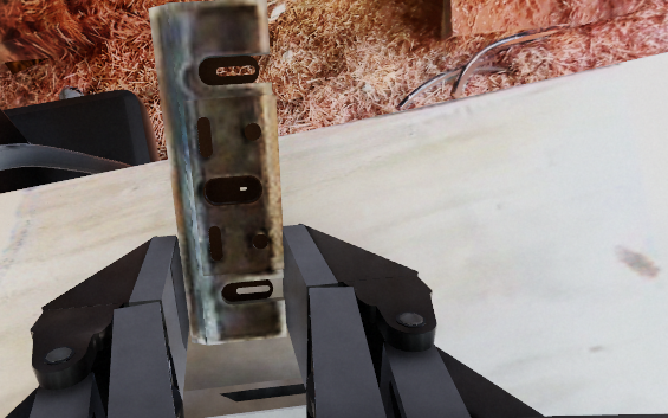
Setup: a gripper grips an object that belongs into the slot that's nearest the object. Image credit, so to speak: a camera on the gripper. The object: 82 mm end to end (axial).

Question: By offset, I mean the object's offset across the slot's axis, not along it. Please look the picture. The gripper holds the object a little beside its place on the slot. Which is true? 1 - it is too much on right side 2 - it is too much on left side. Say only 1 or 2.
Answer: 2

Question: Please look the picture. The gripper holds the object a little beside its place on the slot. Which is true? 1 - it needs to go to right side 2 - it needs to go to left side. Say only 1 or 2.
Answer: 1

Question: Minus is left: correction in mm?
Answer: 7.2 mm

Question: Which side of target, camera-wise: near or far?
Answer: Far.
